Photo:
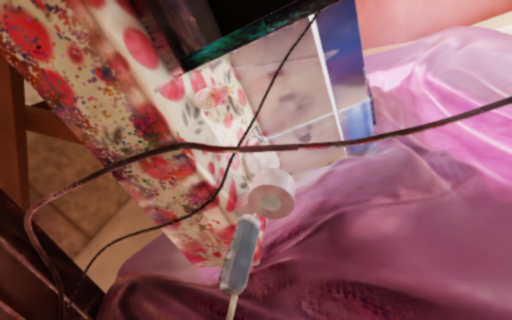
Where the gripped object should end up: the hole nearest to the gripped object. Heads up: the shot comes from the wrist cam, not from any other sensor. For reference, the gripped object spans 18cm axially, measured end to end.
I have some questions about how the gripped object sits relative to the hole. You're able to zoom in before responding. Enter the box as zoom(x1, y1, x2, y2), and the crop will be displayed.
zoom(160, 150, 330, 320)
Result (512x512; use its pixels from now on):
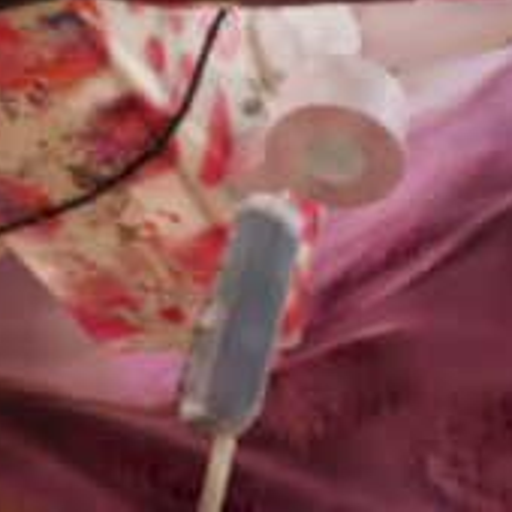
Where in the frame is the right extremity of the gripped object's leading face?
(302, 214)
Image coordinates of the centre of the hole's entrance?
(332, 159)
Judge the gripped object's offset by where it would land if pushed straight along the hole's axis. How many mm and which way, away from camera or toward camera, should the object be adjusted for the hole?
6.3 mm away from the camera.
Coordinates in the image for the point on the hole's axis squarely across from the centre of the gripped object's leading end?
(318, 232)
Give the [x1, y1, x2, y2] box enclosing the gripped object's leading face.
[245, 189, 301, 224]
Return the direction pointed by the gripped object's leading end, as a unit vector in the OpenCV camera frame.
[0.21, -0.66, 0.72]
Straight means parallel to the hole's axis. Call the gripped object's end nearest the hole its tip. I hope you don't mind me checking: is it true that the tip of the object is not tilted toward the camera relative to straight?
No
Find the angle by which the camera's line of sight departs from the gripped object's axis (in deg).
59
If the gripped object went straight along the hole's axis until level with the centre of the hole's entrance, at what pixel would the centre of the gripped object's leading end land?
(293, 136)
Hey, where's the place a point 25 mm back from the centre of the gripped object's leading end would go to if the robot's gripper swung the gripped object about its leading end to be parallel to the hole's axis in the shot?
(255, 273)
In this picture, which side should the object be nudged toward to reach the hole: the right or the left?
It should be nudged toward the right.
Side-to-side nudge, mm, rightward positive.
15.5 mm
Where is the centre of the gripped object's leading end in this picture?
(273, 207)
